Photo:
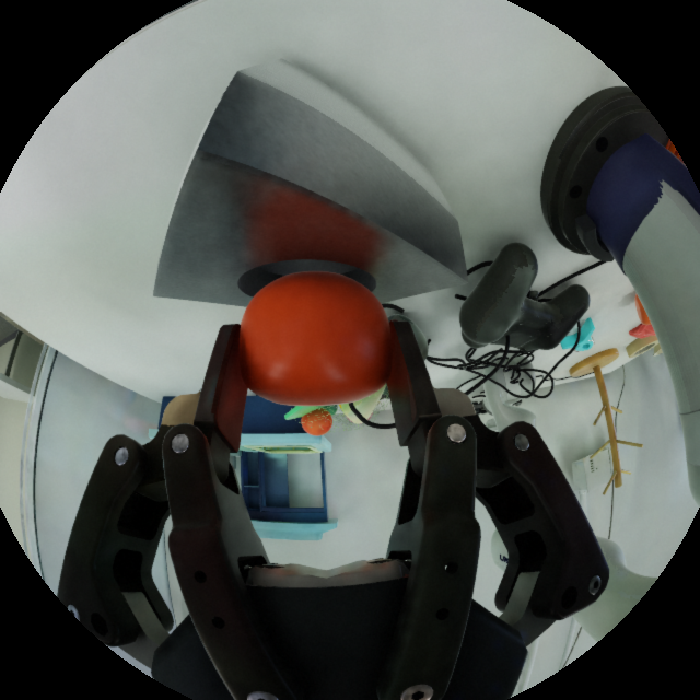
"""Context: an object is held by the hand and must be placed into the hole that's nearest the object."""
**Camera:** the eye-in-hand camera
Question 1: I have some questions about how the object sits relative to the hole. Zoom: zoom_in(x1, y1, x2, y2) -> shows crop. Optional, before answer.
zoom_in(160, 140, 480, 460)
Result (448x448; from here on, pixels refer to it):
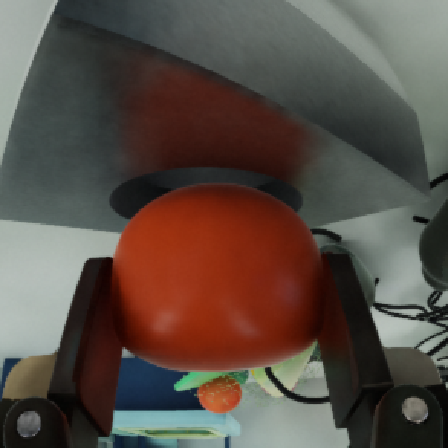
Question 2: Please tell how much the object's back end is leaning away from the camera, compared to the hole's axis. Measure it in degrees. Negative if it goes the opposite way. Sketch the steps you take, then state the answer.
If it were straight, the object would be seen about 71° from end-on
It's seen about 72° from end-on
Its back end leans 72 - 71 = 1° away from the camera, so its leading end points towards the camera
Final answer: 1
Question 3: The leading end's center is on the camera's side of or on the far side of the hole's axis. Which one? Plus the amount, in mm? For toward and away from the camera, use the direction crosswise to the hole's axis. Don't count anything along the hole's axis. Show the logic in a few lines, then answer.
Leading end at (215, 202), hole at (206, 206)
Gap along the axis ≈ 0.7 mm
Pushed straight in, it lands at (215, 199)
Its miss has a component of 6.5 px towards the camera
Scale that way ≈ 1.13 px/mm
Offset = 6.5 / 1.13 = 5.8 mm
Final answer: camera's side, 5.8 mm
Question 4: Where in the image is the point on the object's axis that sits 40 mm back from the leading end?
(218, 349)
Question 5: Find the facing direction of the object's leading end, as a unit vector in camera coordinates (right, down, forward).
[-0.03, -1.00, 0.07]
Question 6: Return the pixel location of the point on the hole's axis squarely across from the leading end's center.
(206, 208)
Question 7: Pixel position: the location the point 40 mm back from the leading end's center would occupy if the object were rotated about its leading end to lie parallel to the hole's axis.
(217, 350)
